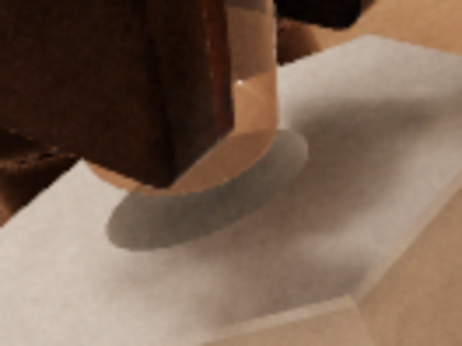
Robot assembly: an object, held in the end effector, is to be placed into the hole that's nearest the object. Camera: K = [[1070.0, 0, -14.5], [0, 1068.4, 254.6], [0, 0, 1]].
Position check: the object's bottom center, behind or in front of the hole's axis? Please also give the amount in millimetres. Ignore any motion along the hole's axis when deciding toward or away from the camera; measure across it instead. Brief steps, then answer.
Bottom at x=177, y=133, hole at x=203, y=187
Gap along the axis ≈ 5.8 mm
Pushed straight in, it lands at x=203, y=187
Its miss has a component of 0.1 px away from the viewer
Scale that way ≈ 4.08 px/mm
Offset = 0.1 / 4.08 = 0.0 mm
Answer: 0.0 mm
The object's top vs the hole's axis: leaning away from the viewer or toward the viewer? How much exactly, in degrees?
18° toward
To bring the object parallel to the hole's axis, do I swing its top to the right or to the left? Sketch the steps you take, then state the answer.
Bottom at x=177, y=133
10 mm back along its center line: x=161, y=38
If it were straight, that would be at x=129, y=35
The difference has a component of 27.0 px to the right
At about 12.06 px/mm, that's 27.0 / 12.06 = 2.2 mm
Its top leans asin(2.2 / 10) = 13° that way, so its bottom points to the left
Answer: Left
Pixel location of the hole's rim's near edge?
x=223, y=228
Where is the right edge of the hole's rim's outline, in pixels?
x=307, y=138
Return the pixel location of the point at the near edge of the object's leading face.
x=198, y=195
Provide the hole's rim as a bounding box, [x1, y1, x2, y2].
[106, 129, 308, 250]
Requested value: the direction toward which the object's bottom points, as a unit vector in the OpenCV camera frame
[0.25, 0.73, 0.64]
